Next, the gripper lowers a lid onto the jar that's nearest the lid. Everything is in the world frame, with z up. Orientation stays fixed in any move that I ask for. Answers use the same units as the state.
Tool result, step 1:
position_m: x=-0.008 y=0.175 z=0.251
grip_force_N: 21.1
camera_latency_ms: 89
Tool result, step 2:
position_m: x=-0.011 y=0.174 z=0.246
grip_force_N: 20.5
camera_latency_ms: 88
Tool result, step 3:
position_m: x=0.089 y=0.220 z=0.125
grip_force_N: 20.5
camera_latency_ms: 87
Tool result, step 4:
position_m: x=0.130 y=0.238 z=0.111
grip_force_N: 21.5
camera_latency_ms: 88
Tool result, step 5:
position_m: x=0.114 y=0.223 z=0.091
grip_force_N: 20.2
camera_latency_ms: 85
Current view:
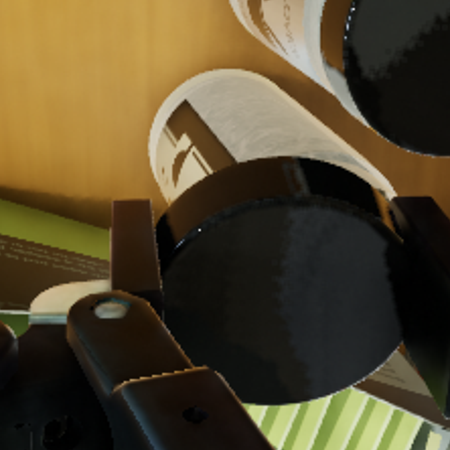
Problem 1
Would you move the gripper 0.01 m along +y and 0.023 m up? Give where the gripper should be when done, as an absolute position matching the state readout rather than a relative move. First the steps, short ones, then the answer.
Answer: Now at x=0.114 y=0.223 z=0.091
Move by x=0.000 y=0.010 z=0.023
x: 0.114 + 0.000 = 0.114
y: 0.223 + 0.010 = 0.233
z: 0.091 + 0.023 = 0.114
=> x=0.114 y=0.233 z=0.114
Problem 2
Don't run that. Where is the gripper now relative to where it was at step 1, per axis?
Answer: x=0.122 y=0.048 z=-0.160
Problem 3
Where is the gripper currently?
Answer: x=0.114 y=0.223 z=0.091
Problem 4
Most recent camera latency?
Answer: 85 ms
